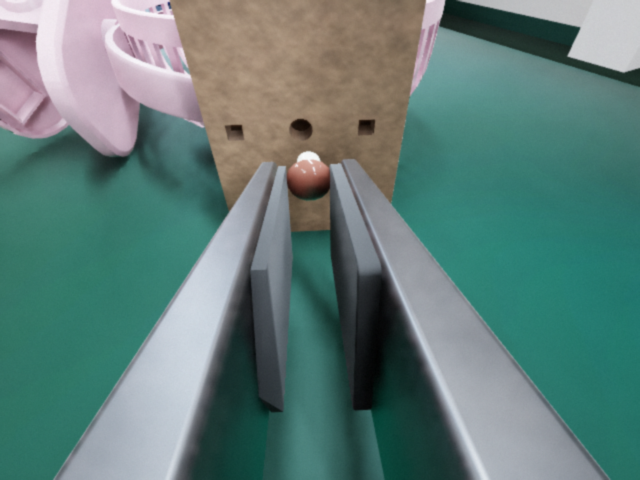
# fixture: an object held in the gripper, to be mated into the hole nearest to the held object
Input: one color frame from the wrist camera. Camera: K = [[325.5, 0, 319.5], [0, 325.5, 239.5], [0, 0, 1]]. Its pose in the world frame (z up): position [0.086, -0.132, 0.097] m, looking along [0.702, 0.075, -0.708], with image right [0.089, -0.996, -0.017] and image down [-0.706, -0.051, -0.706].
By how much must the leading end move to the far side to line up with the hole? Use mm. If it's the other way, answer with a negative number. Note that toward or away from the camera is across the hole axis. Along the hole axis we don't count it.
0
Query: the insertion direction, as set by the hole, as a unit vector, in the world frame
[0.99, 0.14, 0.00]
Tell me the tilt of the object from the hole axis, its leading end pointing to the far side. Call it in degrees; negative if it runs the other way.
0.6
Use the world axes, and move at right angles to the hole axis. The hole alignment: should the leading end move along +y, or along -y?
+y
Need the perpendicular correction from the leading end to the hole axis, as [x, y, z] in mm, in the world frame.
[-0.3, 2.1, 0.1]
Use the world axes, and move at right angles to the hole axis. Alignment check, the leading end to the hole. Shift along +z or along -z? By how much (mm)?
0 mm
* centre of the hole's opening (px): [300, 130]
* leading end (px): [308, 162]
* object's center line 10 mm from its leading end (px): [309, 181]
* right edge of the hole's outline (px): [312, 130]
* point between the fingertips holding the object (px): [310, 213]
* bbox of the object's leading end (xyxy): [297, 151, 320, 172]
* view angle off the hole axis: 26.4°
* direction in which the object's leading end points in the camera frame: [-0.05, -0.70, 0.71]
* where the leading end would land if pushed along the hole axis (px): [307, 130]
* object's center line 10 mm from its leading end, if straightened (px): [309, 182]
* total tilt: 0.6°
